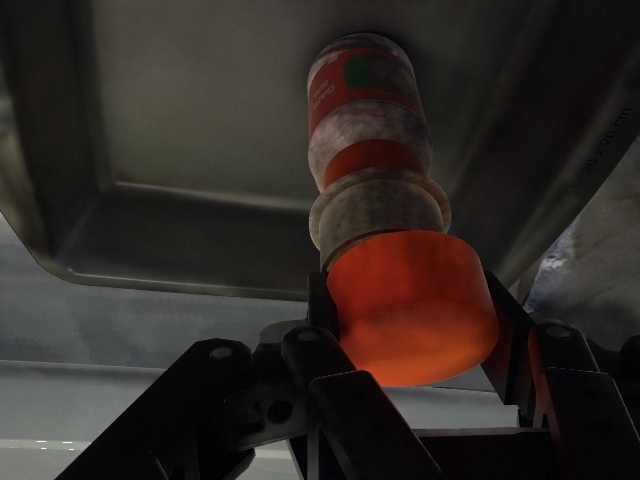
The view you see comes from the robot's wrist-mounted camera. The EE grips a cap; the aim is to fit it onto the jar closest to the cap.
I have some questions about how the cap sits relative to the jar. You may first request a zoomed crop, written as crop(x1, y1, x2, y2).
crop(200, 60, 520, 380)
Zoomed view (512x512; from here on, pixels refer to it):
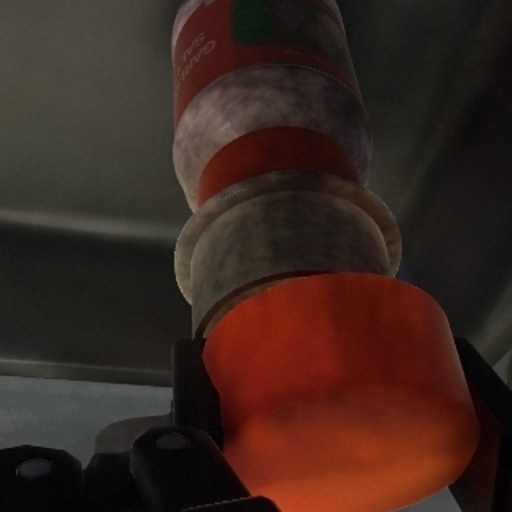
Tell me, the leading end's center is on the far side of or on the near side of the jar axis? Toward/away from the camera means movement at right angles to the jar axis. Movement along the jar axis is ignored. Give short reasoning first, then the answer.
Leading end at (324, 351), jar at (299, 347)
Gap along the axis ≈ 3.4 mm
Pushed straight on, it lands at (321, 337)
Its miss has a component of 6.3 px to the near side
Scale that way ≈ 3.65 px/mm
Offset = 6.3 / 3.65 = 1.7 mm
Answer: Near side
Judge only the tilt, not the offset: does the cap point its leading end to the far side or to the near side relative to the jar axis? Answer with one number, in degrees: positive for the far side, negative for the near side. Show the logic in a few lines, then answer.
Leading end at (324, 351)
20 mm back along its center line: (343, 451)
If it were straight, that would be at (341, 445)
The difference has a component of 7.0 px to the far side
At about 3.55 px/mm, that's 7.0 / 3.55 = 2.0 mm
Its tail end leans asin(2.0 / 20) = 6° that way, so its leading end points to the near side
Answer: -6
